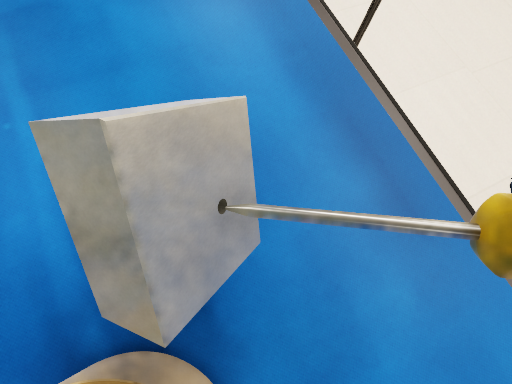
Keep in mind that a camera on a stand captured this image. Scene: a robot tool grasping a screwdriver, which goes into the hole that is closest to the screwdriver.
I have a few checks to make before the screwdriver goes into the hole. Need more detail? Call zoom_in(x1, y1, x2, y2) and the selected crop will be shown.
zoom_in(190, 160, 300, 270)
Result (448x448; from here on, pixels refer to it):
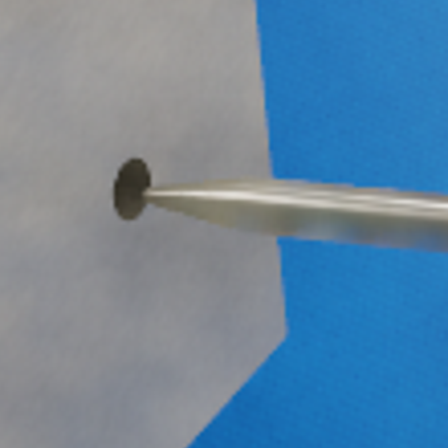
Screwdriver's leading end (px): [147, 194]
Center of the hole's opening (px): [132, 189]
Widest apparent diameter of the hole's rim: 64 px
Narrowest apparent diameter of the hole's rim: 36 px
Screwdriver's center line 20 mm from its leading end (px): [373, 217]
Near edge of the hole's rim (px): [113, 186]
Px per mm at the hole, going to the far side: 6.4
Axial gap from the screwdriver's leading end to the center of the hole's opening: 1.8 mm
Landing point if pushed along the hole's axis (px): [130, 192]
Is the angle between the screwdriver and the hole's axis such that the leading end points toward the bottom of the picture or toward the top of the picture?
Down
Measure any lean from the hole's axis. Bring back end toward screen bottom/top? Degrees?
Toward screen bottom, 2°
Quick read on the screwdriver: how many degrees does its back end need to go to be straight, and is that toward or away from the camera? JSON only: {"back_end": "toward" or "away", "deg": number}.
{"back_end": "toward", "deg": 11}
